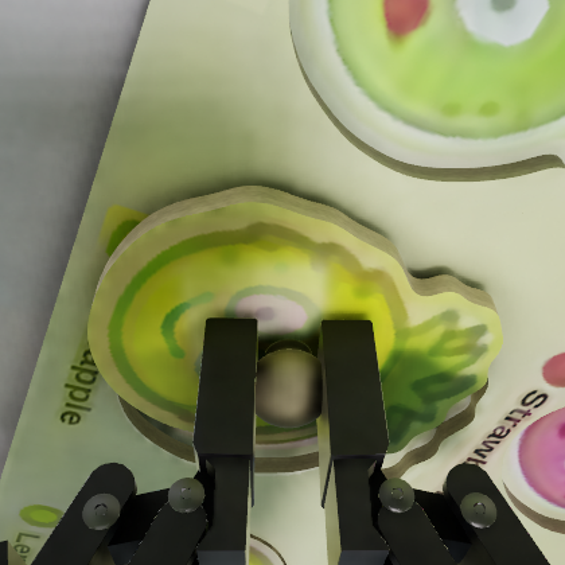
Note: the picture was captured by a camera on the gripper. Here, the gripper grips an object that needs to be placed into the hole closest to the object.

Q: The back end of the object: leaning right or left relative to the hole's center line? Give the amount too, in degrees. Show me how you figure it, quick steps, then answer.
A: Leading end at [297, 336]
10 mm back along its center line: [299, 384]
If it were straight, that would be at [300, 383]
The difference has a component of 1.0 px left
At about 6.71 px/mm, that's 1.0 / 6.71 = 0.1 mm
Its back end leans asin(0.1 / 10) = 1° that way, so its leading end points right
So: left, 1°
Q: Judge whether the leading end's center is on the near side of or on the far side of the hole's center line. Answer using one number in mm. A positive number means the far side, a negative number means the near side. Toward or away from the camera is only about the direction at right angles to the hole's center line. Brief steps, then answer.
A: Leading end at [297, 336], hole at [303, 395]
Gap along the axis ≈ 2.1 mm
Pushed straight in, it lands at [296, 327]
Its miss has a component of 68.8 px to the near side
Scale that way ≈ 4.09 px/mm
Offset = 68.8 / 4.09 = 16.8 mm
So: -16.8
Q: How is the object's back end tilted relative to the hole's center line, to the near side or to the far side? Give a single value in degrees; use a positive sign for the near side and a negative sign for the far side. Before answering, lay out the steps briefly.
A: If it were straight, the object would be seen about 45° from end-on
It's seen about 46° from end-on
Its back end leans 46 - 45 = 1° to the far side, so its leading end points to the near side
So: -1
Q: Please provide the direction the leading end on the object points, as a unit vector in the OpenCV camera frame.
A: [-0.03, -0.65, 0.75]
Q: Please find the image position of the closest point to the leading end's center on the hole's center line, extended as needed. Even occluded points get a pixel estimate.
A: [304, 404]
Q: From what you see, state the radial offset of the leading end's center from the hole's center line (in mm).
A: 16.9 mm
